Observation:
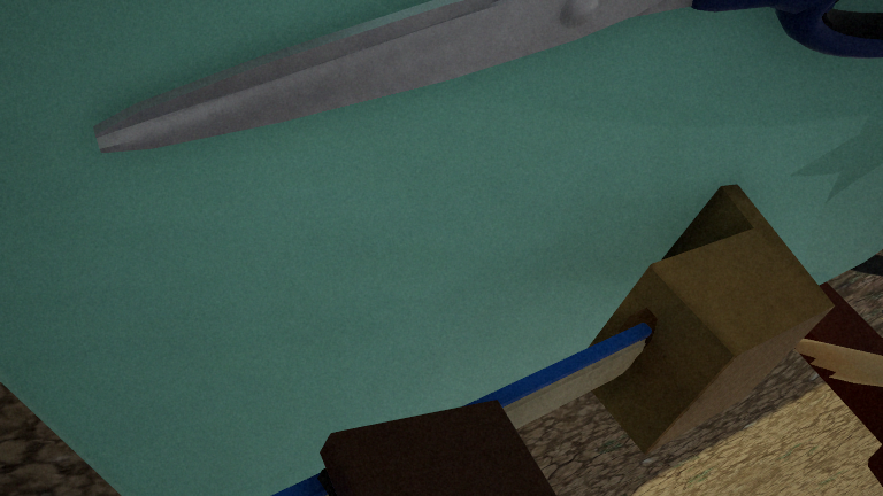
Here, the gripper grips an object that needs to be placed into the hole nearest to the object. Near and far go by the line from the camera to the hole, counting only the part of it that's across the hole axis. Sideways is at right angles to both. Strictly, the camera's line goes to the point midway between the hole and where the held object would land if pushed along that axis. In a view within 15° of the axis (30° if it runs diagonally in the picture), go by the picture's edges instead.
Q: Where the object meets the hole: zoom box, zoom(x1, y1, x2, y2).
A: zoom(530, 230, 750, 450)
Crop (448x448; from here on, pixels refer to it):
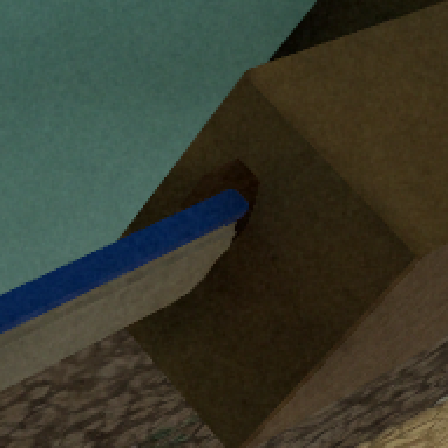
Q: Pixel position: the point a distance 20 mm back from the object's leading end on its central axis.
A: (76, 304)
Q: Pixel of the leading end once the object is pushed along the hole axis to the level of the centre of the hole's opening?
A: (219, 235)
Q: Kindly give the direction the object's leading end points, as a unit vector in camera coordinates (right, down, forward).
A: [0.72, -0.21, 0.66]
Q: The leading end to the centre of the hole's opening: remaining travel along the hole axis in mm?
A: 1 mm
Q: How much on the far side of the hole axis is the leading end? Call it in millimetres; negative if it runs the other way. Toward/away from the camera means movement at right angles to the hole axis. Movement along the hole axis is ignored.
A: 0
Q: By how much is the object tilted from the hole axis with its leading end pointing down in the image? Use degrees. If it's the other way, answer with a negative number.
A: -1
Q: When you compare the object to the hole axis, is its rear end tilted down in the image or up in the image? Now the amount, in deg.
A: Down, 1 degree
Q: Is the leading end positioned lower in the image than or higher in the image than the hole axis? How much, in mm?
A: Lower, 2 mm
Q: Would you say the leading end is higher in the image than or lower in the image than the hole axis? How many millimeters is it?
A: Lower, 2 mm
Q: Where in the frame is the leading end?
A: (214, 237)
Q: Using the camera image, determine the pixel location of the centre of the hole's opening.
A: (209, 219)
